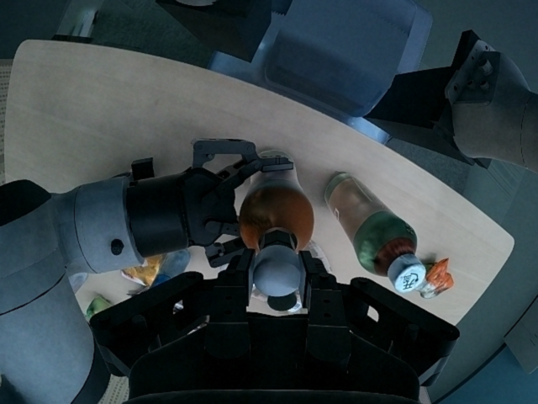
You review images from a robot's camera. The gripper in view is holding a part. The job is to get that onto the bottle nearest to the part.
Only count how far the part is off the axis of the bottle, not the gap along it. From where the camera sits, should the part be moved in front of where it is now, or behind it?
in front
